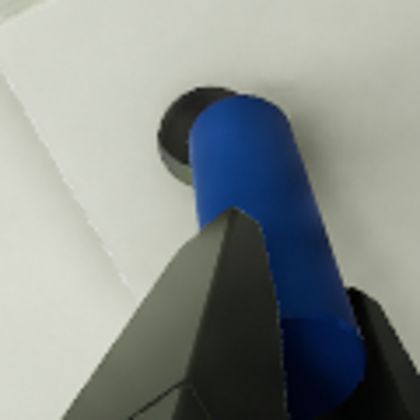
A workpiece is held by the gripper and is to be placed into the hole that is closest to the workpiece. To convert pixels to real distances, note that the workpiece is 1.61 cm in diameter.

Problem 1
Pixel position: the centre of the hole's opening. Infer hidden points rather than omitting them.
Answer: (211, 139)
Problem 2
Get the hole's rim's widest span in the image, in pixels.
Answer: 105
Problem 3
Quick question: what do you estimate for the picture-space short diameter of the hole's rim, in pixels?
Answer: 100
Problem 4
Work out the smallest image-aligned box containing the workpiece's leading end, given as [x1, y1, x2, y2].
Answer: [188, 93, 292, 183]
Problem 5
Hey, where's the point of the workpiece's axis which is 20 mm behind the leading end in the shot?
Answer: (256, 214)
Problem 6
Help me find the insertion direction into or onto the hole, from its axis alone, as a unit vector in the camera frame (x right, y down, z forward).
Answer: [-0.09, -0.24, 0.97]
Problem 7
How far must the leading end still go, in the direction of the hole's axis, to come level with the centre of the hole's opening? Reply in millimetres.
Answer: Unclear when looking along the axis: roughly 0 to 7 mm. A side view would help.
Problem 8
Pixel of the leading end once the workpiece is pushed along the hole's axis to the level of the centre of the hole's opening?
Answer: (236, 133)
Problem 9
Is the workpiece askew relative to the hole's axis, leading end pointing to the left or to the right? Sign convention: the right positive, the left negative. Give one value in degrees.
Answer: 1
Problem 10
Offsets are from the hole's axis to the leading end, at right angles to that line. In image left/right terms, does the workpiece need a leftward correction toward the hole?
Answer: Yes
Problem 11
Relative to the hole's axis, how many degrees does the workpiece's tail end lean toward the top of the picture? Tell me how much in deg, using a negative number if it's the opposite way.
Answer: -16
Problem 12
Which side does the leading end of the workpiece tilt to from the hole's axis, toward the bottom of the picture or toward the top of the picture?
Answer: Up
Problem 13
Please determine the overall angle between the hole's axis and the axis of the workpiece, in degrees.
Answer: 17
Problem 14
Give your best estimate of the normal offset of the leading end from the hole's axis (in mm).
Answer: 4.1
